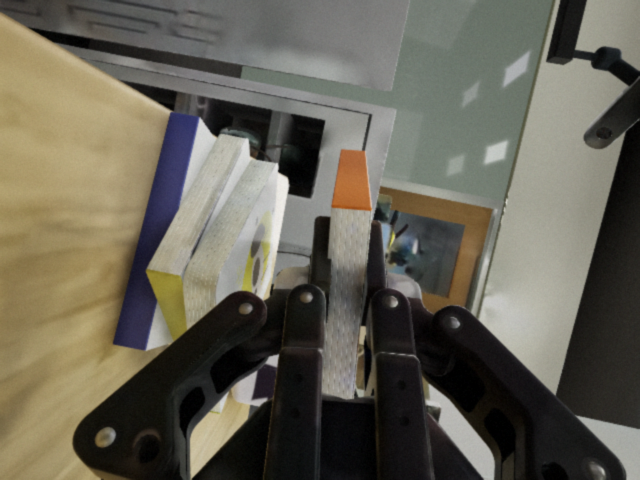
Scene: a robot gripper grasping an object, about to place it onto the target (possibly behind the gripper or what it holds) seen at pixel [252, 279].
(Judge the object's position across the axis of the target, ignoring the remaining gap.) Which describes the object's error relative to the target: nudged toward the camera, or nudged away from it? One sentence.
It's nudged toward the camera.

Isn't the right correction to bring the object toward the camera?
No

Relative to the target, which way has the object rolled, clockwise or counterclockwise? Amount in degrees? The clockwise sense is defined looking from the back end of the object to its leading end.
Clockwise, 15.0°

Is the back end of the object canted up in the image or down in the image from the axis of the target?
Up

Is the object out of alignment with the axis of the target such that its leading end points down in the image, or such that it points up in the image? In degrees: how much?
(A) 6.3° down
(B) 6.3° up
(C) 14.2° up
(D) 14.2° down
A

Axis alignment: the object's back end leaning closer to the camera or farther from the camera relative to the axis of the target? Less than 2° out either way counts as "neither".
neither

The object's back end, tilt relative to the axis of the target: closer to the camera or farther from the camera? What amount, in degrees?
Closer, 1.5°
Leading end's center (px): (329, 260)
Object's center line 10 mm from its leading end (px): (349, 262)
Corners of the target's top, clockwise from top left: (278, 158), (270, 276), (222, 415), (216, 285)
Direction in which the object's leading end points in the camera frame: [-1.00, -0.07, 0.05]
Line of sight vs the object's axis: 88.3°
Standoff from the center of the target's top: 37 mm
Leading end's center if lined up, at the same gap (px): (323, 293)
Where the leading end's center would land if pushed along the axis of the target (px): (254, 246)
